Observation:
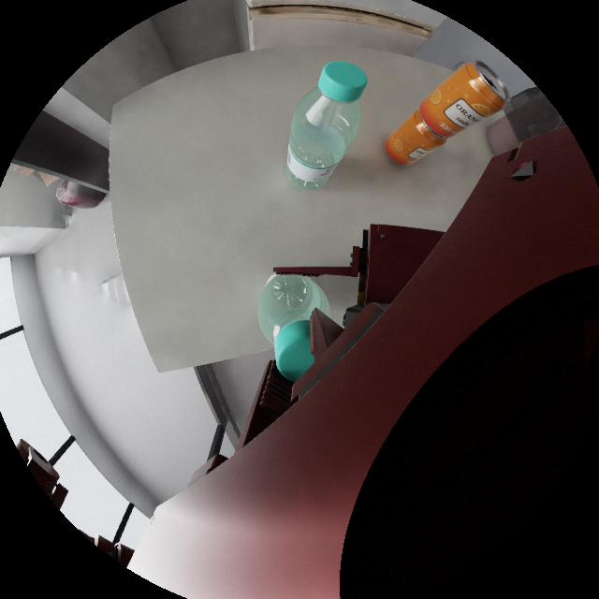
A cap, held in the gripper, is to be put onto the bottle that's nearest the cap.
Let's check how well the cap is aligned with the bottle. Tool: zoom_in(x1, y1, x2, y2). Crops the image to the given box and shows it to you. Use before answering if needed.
zoom_in(230, 280, 350, 400)
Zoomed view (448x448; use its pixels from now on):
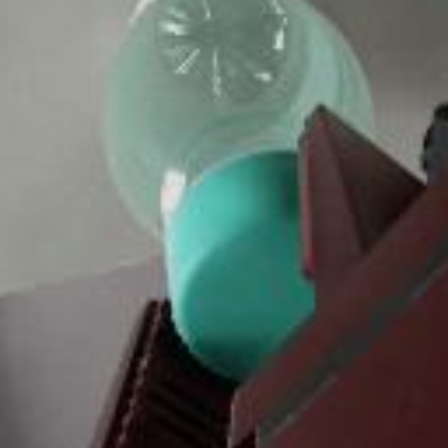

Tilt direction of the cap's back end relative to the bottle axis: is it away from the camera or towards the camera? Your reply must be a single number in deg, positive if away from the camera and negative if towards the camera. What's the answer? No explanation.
11

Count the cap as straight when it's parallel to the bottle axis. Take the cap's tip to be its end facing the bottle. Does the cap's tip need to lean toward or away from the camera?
It needs to lean away from the camera.

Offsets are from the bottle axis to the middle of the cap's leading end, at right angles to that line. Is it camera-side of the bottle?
No.

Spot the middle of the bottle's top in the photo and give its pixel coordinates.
(260, 204)

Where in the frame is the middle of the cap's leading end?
(271, 241)

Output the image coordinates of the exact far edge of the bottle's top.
(285, 289)

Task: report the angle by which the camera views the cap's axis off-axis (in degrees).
34 deg

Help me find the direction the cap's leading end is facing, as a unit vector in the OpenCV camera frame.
[-0.12, -0.37, 0.92]

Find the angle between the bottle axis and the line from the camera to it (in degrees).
21 deg

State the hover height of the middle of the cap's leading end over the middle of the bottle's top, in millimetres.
11.6 mm

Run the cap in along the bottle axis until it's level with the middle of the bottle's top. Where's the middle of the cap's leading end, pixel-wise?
(263, 215)
